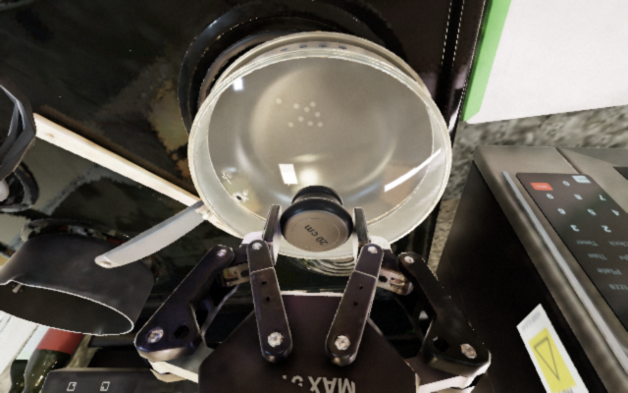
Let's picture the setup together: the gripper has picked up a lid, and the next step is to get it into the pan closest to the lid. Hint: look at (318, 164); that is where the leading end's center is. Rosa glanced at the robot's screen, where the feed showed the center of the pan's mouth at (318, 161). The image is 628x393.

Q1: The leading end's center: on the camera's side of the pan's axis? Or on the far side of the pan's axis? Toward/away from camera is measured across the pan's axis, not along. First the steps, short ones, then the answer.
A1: Leading end at (318, 164), pan at (318, 161)
Gap along the axis ≈ 8.6 mm
Pushed straight in, it lands at (318, 158)
Its miss has a component of 3.0 px towards the camera
Scale that way ≈ 0.86 px/mm
Offset = 3.0 / 0.86 = 3.5 mm
So: camera's side
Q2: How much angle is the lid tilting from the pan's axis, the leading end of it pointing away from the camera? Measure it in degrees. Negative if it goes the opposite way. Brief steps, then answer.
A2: Leading end at (318, 164)
50 mm back along its center line: (317, 203)
If it were straight, that would be at (317, 205)
The difference has a component of 2.4 px towards the camera
At about 0.88 px/mm, that's 2.4 / 0.88 = 2.7 mm
Its back end leans asin(2.7 / 50) = 3° that way, so its leading end points away from the camera
So: 3
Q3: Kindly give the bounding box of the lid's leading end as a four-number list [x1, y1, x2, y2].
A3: [207, 41, 433, 234]
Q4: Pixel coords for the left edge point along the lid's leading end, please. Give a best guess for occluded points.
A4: (210, 160)
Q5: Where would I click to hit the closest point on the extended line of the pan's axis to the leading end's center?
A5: (318, 167)
